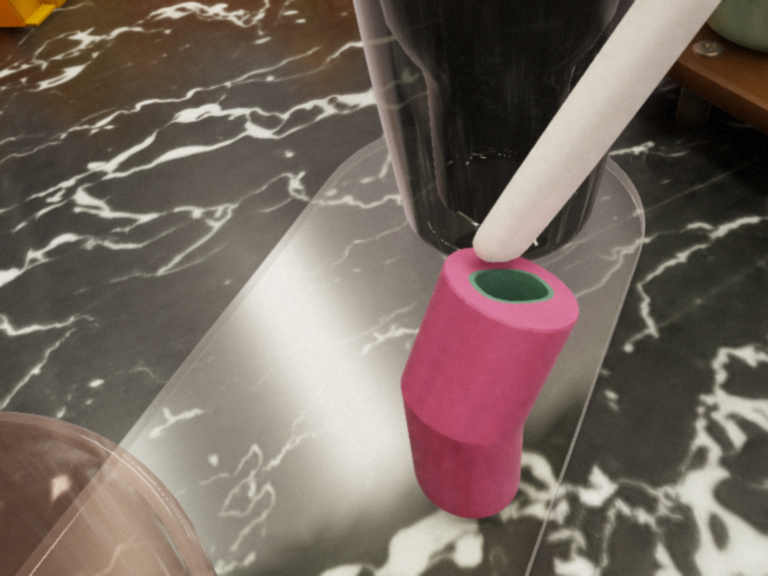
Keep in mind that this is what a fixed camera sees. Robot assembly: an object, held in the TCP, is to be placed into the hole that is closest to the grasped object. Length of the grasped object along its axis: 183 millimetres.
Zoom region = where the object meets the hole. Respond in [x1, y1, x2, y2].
[280, 0, 660, 380]
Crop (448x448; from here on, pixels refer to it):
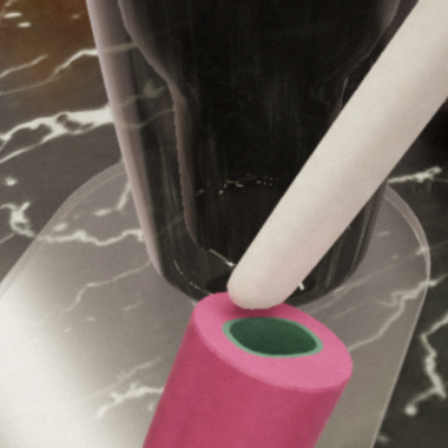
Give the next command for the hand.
Tilt the object's tail end 12 deg left and 5 deg farther from the camera, pivoting on its leading end. Move the object 6.4 mm right and 3.9 mm closer to the camera. Then slide it straight in.
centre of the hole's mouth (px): [273, 336]
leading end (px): [245, 305]
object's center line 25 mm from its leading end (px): [327, 194]
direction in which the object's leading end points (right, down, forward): [-0.43, 0.68, 0.60]
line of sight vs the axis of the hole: 63 deg
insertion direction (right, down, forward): [-0.27, 0.81, 0.51]
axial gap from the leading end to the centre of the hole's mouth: 1.5 mm
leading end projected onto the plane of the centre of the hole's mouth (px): [242, 312]
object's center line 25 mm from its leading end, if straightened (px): [299, 175]
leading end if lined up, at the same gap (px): [276, 329]
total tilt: 13 deg
